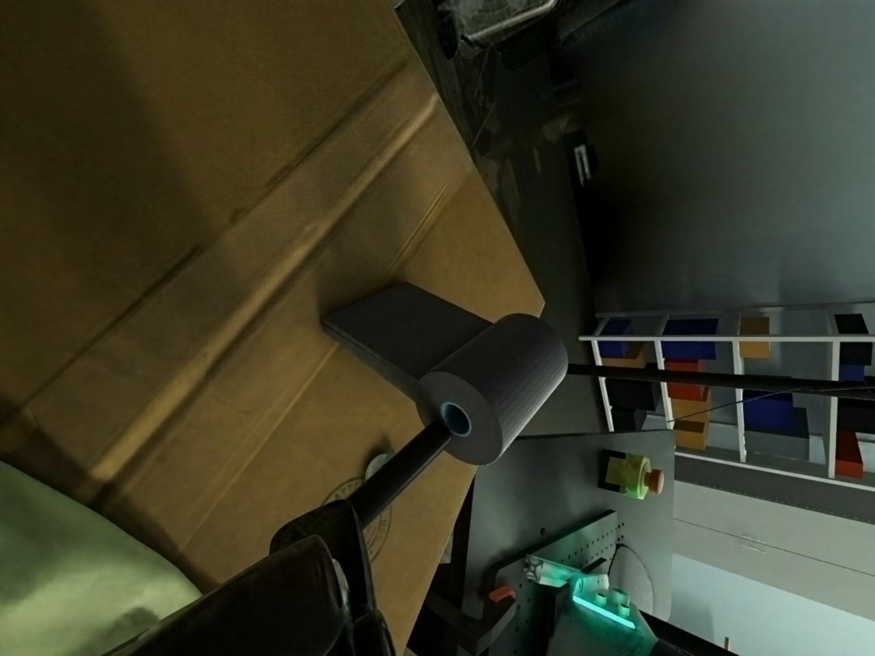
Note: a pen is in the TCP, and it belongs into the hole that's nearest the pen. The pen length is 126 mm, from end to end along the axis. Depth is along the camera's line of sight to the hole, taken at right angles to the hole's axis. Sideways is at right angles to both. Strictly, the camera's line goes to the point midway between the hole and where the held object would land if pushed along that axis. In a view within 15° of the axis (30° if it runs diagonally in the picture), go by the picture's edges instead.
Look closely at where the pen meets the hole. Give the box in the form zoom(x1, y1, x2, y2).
zoom(350, 330, 510, 490)
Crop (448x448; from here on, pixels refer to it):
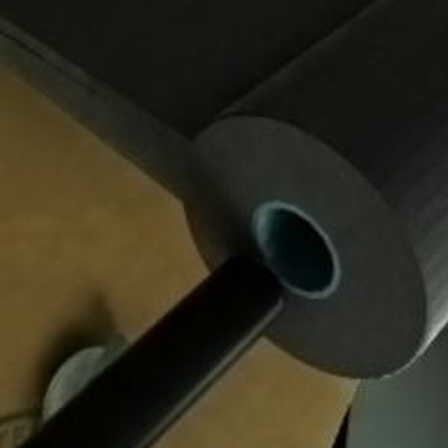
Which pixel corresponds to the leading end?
(261, 280)
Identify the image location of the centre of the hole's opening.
(294, 250)
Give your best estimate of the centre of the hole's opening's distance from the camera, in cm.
13.7 cm
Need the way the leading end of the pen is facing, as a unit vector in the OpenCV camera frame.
[0.64, -0.42, 0.64]
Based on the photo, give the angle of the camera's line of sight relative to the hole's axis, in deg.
53°
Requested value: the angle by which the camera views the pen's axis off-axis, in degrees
59°
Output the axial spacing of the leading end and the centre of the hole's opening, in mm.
1 mm
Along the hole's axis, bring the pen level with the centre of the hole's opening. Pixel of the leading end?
(266, 276)
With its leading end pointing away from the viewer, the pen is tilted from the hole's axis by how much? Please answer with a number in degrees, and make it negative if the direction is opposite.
-3
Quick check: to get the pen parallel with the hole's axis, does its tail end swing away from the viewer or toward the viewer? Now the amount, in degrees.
Toward, 3°
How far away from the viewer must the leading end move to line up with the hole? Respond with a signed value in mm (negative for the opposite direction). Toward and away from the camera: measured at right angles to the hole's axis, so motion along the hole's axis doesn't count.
-9
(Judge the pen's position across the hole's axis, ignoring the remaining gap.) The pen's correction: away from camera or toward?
Toward the camera.
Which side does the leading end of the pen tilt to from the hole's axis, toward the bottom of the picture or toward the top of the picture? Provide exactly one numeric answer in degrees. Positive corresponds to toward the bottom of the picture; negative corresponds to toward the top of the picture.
0
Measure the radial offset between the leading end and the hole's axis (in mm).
9 mm
